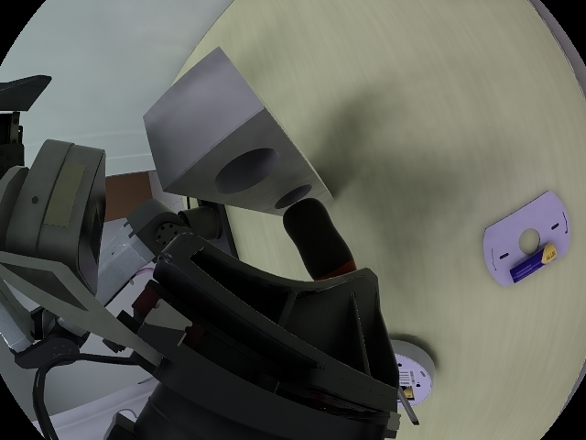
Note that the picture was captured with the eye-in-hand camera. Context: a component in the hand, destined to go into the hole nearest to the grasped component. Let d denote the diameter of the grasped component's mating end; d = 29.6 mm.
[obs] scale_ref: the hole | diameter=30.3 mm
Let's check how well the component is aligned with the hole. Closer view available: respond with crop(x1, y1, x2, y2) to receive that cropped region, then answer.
crop(190, 140, 370, 320)
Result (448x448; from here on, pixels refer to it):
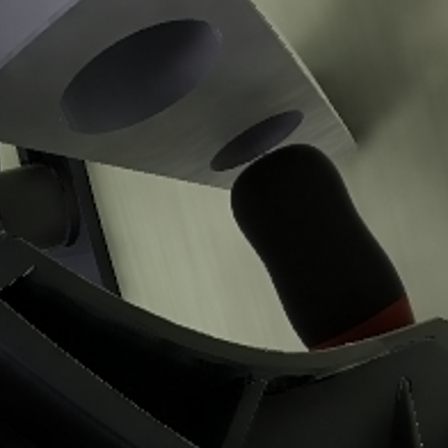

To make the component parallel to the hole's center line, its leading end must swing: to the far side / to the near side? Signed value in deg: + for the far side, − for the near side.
0

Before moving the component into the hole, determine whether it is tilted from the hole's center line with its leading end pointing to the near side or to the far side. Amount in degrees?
0°

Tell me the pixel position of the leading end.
(266, 159)

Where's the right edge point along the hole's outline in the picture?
(303, 114)

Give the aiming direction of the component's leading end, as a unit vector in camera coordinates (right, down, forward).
[-0.48, -0.86, 0.19]

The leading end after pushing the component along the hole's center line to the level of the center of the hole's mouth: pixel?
(251, 135)

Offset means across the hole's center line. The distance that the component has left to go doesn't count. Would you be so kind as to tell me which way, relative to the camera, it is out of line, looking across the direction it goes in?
Toward the camera

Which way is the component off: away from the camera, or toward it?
toward

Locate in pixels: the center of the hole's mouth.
(257, 142)

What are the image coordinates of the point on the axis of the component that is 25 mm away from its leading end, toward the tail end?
(313, 242)
